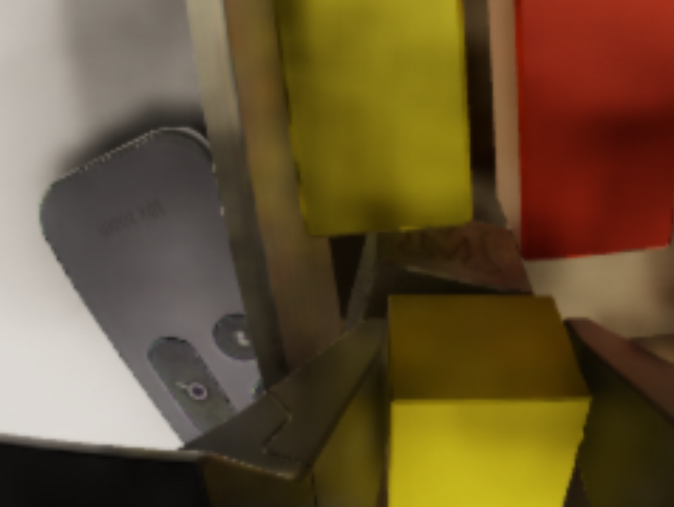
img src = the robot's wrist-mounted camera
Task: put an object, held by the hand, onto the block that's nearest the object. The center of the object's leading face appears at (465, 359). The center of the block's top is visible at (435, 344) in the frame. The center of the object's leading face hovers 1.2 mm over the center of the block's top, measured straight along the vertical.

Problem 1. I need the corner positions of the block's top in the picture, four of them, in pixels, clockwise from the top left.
(375, 259), (538, 295), (486, 415), (339, 389)
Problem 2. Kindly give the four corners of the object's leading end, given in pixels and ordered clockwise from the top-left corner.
(388, 293), (553, 294), (530, 414), (385, 416)
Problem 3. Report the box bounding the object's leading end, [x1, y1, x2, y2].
[385, 293, 553, 416]
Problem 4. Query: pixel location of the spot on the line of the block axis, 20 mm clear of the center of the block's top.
(443, 418)
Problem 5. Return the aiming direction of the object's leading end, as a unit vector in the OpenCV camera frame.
[-0.08, -0.50, 0.86]
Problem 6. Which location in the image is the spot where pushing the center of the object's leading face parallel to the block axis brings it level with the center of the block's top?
(464, 355)
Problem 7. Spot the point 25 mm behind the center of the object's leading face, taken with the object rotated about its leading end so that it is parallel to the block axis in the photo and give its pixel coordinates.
(481, 456)
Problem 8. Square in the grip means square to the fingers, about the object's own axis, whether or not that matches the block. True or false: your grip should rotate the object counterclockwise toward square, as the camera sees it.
True
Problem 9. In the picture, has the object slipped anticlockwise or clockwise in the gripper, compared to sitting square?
clockwise
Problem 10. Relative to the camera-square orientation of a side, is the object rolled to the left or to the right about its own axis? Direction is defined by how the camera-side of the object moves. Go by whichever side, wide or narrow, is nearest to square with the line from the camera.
Right
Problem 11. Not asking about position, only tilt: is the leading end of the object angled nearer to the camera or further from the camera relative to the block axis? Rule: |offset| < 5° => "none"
none
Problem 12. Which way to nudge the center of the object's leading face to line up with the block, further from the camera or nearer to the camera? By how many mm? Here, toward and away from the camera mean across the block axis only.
Nearer, 3.4 mm
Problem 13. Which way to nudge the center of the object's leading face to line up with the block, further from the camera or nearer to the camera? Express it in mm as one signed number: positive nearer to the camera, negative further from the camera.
3.4
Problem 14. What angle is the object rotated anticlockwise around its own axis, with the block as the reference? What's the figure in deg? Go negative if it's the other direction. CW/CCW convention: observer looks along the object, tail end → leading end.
13
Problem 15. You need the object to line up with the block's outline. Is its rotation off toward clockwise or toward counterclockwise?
It's off toward counterclockwise.
